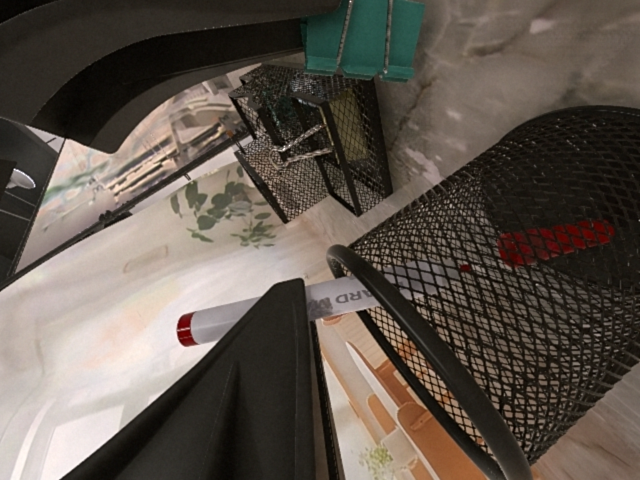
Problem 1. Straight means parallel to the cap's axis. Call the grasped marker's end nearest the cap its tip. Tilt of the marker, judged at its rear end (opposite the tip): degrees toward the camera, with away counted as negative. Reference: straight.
7°
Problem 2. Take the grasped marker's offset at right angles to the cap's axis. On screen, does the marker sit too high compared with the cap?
No
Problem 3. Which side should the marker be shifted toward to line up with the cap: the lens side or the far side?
the far side
